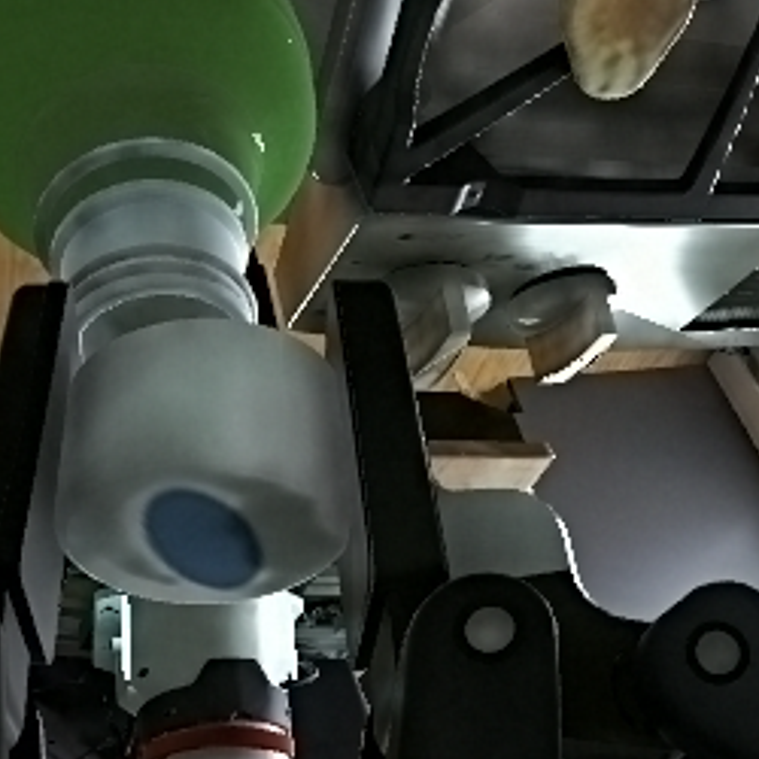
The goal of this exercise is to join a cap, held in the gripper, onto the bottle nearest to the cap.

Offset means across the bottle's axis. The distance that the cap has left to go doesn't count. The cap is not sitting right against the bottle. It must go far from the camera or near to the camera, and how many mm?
Far from the camera, by 10.7 mm.
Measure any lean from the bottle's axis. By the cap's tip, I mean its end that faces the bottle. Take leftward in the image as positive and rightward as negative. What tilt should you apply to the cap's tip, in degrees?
5.6°
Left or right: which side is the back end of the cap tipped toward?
Left
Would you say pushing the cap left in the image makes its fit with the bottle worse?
No
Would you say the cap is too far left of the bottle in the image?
No
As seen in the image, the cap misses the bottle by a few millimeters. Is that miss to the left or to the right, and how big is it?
To the right, 4.7 mm
